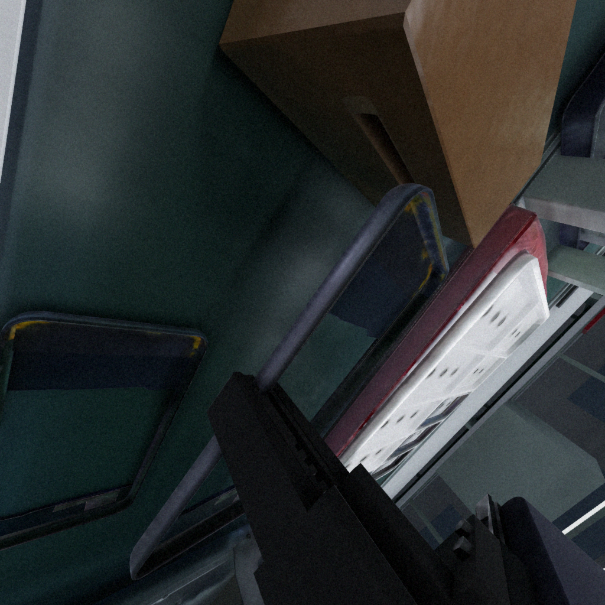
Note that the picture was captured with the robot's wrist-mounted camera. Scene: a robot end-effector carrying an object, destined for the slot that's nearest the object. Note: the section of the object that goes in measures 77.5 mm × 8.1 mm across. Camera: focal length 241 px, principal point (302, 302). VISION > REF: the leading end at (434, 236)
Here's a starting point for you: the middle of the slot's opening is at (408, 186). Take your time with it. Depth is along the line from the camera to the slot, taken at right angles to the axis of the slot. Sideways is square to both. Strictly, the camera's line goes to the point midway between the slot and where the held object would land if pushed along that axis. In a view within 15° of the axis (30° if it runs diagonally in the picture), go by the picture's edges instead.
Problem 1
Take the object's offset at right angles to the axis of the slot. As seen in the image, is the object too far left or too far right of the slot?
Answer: Too far right
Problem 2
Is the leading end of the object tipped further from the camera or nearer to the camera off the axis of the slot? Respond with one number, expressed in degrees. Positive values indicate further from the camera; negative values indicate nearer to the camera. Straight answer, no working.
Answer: 7.4
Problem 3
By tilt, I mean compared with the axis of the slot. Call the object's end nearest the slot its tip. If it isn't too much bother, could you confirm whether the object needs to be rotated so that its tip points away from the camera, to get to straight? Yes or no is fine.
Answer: No
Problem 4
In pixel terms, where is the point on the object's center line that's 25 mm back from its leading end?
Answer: (393, 290)
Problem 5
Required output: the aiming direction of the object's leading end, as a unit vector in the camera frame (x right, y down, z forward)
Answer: [0.57, -0.81, -0.17]
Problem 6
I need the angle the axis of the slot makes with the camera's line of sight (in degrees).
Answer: 73.9°
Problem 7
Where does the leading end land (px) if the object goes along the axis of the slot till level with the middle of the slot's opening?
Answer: (453, 209)
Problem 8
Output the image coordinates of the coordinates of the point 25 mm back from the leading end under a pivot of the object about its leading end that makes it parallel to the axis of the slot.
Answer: (395, 291)
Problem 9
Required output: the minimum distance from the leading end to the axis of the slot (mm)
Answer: 18.2 mm
